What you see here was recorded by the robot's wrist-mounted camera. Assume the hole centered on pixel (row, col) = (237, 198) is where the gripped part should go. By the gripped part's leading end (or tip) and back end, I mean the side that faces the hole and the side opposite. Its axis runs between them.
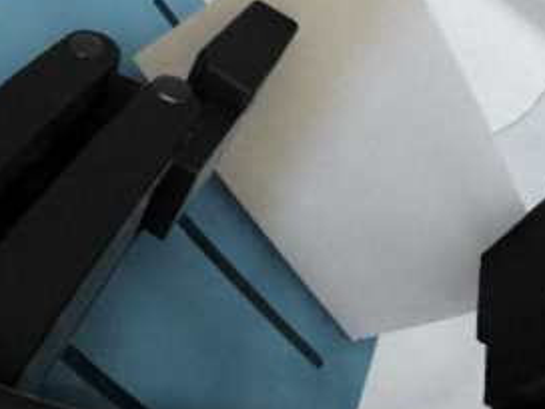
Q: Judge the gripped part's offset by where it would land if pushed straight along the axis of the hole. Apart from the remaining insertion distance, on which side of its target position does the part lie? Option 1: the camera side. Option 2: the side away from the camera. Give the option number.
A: 2
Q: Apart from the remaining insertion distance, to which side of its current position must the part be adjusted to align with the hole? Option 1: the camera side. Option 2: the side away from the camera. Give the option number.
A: 1
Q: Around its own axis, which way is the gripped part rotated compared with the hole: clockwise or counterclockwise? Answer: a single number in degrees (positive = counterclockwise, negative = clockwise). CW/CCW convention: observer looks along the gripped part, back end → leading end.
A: 1
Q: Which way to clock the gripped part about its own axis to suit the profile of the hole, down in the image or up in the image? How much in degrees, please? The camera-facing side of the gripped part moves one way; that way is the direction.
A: Up, 1°
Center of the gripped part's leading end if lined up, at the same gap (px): (210, 233)
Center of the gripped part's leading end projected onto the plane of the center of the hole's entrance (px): (244, 225)
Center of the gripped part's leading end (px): (256, 221)
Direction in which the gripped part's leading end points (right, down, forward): [-0.82, 0.36, 0.46]
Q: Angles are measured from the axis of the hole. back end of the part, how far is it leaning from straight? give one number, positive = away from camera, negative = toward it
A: +6°
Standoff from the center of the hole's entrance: 3.2 mm
